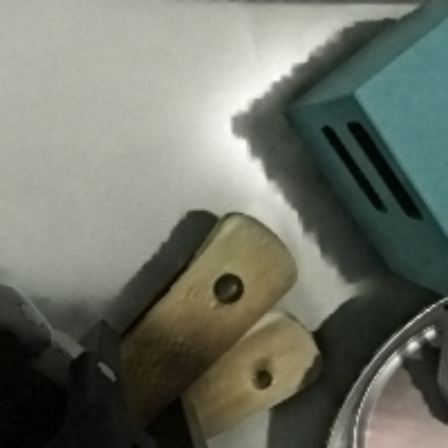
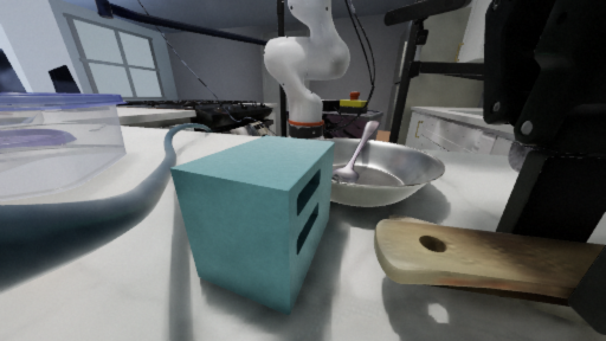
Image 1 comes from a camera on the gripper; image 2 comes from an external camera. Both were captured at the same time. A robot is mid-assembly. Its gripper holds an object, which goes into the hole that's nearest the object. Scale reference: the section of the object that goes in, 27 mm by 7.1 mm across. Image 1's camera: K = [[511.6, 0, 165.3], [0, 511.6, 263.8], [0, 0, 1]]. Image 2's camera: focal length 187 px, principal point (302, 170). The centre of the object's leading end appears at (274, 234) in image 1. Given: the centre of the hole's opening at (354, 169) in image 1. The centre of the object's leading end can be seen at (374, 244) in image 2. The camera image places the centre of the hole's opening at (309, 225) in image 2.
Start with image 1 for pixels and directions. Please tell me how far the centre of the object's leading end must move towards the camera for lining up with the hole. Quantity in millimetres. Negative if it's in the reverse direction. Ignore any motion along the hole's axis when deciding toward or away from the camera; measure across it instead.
2.7
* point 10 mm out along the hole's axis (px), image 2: (333, 230)
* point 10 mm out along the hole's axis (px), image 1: (323, 193)
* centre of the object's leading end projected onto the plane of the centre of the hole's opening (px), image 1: (353, 173)
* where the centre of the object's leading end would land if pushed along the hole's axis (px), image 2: (310, 228)
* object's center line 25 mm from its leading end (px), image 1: (209, 300)
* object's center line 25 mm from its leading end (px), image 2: (449, 254)
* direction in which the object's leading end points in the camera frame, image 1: [0.69, -0.72, -0.08]
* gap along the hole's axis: 26.0 mm
